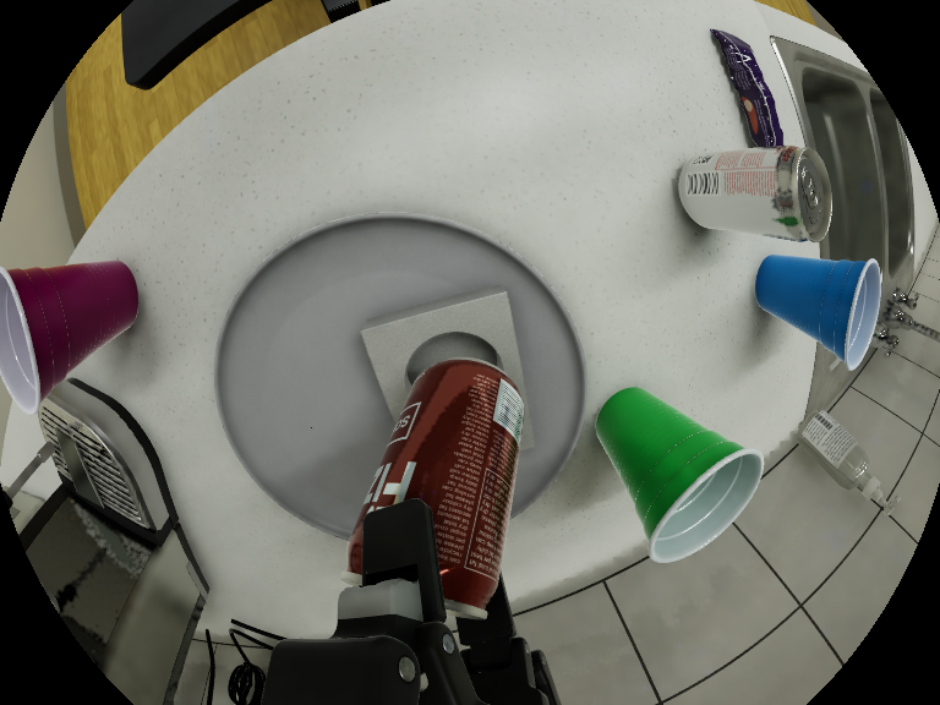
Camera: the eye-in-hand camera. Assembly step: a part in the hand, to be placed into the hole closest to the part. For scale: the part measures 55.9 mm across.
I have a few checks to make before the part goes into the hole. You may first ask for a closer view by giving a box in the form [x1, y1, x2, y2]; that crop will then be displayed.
[340, 240, 630, 530]
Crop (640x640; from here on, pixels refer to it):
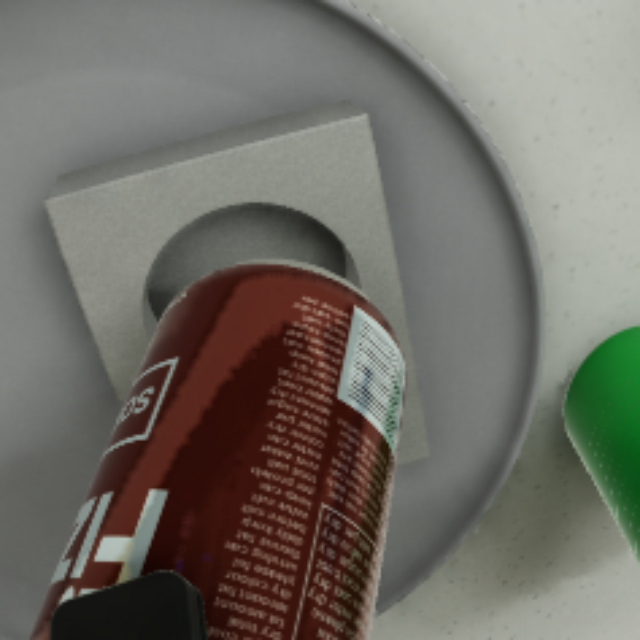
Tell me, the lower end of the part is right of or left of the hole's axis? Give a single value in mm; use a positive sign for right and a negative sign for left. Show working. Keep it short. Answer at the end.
Leading end at (289, 329), hole at (253, 308)
Gap along the axis ≈ 21.8 mm
Pushed straight in, it lands at (278, 290)
Its miss has a component of 28.8 px right
Scale that way ≈ 3.9 px/mm
Offset = 28.8 / 3.9 = 7.4 mm
Final answer: 7.4
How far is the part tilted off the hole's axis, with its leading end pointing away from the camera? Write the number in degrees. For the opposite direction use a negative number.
-18
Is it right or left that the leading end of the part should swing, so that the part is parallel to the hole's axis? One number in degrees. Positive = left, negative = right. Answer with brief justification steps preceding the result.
Leading end at (289, 329)
50 mm back along its center line: (236, 522)
If it were straight, that would be at (329, 461)
The difference has a component of 108.0 px left
At about 5.58 px/mm, that's 108.0 / 5.58 = 19.4 mm
Its rear end leans asin(19.4 / 50) = 23° that way, so its leading end points right
Final answer: 23
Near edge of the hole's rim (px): (226, 206)
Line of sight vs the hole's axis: 26 degrees
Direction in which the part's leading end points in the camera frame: [0.20, -0.66, 0.73]
